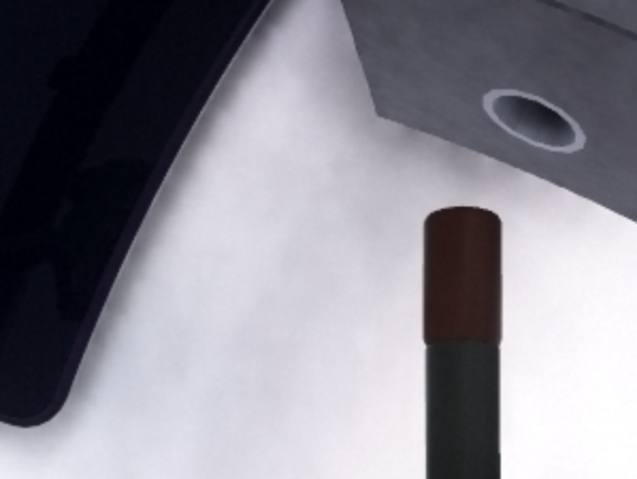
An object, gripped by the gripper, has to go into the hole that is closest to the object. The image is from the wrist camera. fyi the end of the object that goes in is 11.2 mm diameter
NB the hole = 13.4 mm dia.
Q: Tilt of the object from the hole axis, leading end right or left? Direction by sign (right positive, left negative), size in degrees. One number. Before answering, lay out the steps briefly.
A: Leading end at [462, 215]
30 mm back along its center line: [462, 416]
If it were straight, that would be at [369, 398]
The difference has a component of 91.6 px right
At about 7.13 px/mm, that's 91.6 / 7.13 = 12.8 mm
Its back end leans asin(12.8 / 30) = 25° that way, so its leading end points left
Answer: -25
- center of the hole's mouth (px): [533, 121]
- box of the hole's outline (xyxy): [492, 95, 575, 146]
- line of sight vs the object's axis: 70°
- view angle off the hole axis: 64°
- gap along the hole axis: 19.0 mm
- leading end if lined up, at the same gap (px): [476, 222]
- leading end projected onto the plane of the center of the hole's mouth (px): [519, 115]
